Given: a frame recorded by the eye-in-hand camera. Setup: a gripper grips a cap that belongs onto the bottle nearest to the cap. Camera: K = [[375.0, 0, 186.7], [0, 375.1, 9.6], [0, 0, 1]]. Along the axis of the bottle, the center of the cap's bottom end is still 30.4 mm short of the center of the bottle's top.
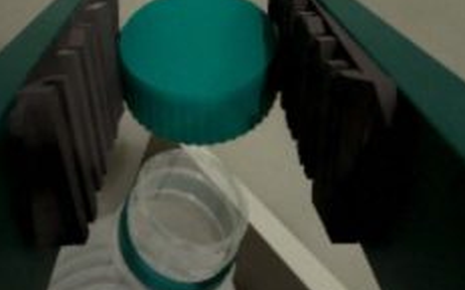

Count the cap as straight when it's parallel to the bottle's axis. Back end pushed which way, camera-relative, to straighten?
Away from the camera.
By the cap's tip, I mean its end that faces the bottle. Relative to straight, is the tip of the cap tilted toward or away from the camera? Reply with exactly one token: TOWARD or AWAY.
AWAY
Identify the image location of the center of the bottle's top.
(194, 192)
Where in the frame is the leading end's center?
(199, 77)
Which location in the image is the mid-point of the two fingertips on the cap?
(195, 20)
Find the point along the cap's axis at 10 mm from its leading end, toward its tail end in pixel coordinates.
(197, 41)
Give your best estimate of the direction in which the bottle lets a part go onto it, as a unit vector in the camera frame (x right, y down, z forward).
[-0.29, 0.88, 0.38]
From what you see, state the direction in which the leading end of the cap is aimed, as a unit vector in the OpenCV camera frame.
[0.06, 0.79, 0.61]
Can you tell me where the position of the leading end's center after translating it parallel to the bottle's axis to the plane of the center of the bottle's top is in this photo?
(160, 180)
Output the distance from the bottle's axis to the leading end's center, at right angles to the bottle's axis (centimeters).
0.85
